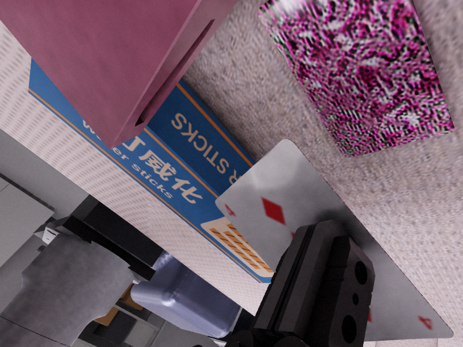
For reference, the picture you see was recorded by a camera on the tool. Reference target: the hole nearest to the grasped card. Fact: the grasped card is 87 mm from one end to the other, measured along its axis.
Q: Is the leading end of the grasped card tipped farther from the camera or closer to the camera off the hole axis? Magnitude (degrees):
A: 7 deg farther
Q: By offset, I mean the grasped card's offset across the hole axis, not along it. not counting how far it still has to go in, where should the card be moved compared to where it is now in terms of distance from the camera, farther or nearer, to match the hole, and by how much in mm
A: nearer, 6.9 mm
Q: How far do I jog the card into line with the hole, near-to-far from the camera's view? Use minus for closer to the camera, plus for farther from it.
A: -6.9 mm
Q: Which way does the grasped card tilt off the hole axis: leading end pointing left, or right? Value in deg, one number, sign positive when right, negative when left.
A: -5
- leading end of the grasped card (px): [242, 175]
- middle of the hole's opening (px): [165, 85]
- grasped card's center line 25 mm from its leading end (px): [286, 225]
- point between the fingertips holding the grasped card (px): [328, 255]
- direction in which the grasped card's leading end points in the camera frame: [-0.65, -0.75, -0.11]
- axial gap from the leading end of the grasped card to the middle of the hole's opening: 38.0 mm
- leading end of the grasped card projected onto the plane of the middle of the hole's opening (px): [176, 84]
